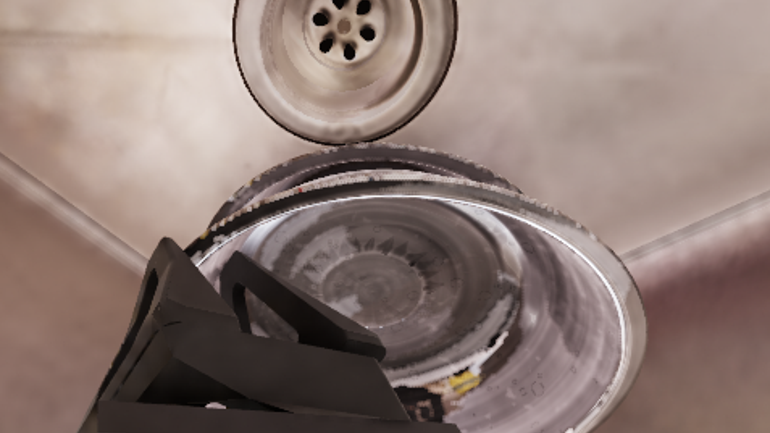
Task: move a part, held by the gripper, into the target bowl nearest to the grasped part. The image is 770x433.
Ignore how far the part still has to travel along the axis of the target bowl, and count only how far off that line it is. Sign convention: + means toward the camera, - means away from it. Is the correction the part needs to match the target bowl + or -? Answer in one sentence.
The correction is -.
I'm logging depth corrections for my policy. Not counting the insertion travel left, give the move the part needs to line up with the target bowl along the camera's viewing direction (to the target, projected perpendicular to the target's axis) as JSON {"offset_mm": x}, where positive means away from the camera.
{"offset_mm": 19}
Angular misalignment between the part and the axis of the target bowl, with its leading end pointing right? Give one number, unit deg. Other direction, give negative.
-2
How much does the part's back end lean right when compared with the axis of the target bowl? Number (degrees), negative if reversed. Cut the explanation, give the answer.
+2
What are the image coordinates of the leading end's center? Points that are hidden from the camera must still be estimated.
[371, 290]
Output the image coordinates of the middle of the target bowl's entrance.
[368, 306]
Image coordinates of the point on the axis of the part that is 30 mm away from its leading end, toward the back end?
[374, 332]
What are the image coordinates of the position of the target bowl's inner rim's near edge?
[367, 159]
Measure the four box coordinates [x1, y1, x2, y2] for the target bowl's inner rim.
[208, 160, 549, 399]
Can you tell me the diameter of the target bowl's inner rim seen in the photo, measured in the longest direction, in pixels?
342 px
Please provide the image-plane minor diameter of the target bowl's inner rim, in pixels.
238 px
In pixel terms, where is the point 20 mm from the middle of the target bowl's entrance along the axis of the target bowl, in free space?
[368, 333]
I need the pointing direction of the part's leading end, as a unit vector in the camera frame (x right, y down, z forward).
[0.08, -0.60, 0.80]
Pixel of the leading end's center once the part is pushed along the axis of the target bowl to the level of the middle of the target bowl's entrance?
[371, 283]
